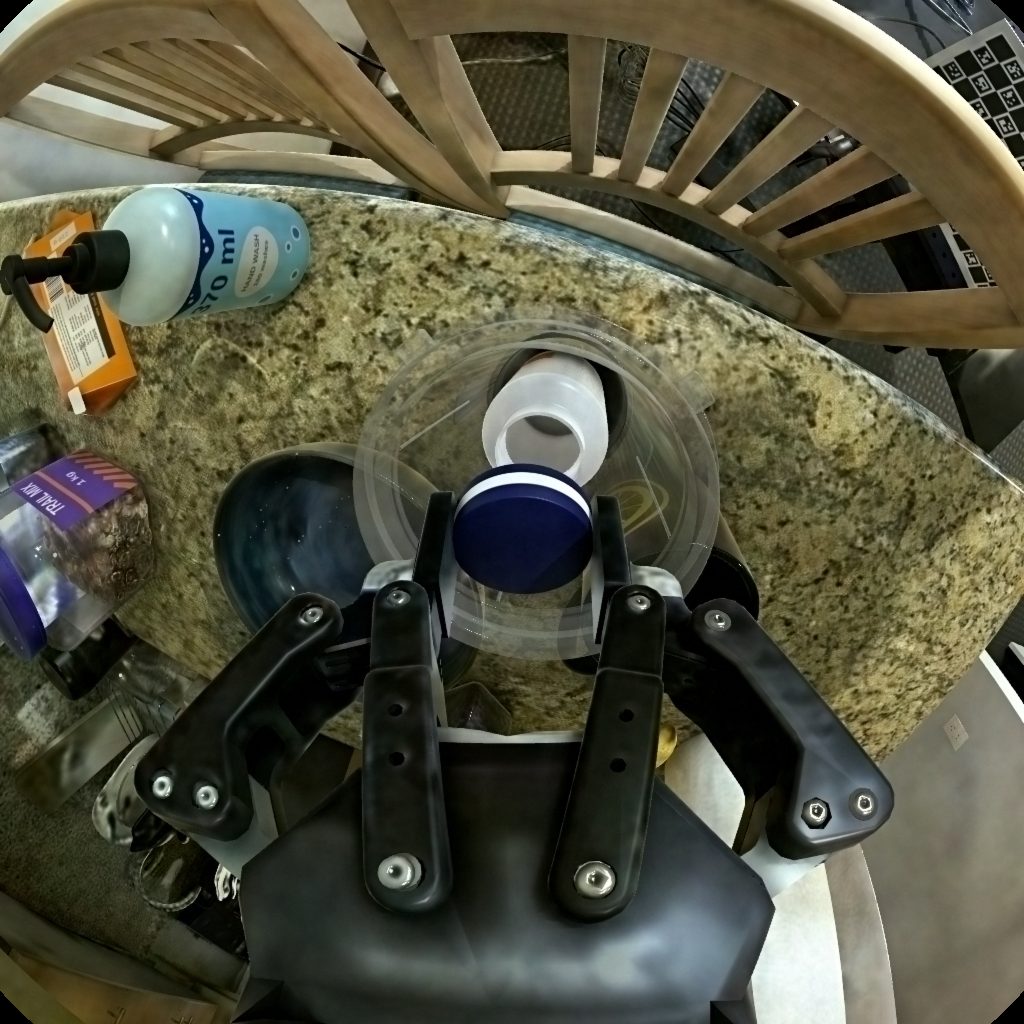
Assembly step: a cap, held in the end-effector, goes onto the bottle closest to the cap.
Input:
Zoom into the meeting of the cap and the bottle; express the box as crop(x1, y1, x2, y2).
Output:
crop(370, 340, 650, 620)
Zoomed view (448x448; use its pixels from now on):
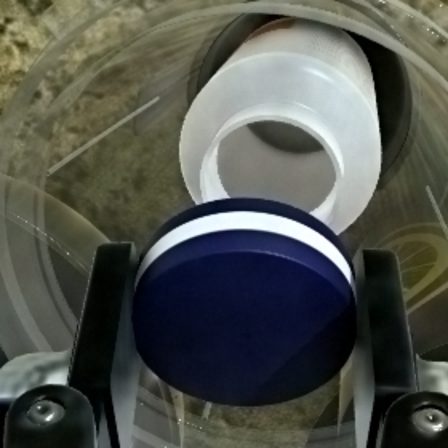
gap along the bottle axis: 34.4 mm
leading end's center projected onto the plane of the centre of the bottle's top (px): (266, 215)
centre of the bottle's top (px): (270, 184)
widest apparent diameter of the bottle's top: 143 px
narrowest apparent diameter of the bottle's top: 133 px
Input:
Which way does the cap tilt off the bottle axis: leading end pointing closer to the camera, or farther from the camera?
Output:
closer
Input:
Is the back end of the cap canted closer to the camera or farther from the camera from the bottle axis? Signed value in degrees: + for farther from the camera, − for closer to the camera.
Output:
14
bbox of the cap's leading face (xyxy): [136, 196, 355, 357]
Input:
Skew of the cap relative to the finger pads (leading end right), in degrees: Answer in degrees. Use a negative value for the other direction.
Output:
1
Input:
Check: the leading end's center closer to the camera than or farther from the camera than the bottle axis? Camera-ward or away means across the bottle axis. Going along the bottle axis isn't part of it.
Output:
farther
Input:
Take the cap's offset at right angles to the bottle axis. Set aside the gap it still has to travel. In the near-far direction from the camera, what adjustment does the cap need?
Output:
Move it nearer the camera.
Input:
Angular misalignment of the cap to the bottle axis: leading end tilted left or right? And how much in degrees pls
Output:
left, 10°
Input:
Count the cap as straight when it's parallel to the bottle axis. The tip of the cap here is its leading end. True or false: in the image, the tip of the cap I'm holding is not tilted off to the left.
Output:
False
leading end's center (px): (245, 284)
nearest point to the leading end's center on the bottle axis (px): (250, 248)
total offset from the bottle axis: 7.4 mm
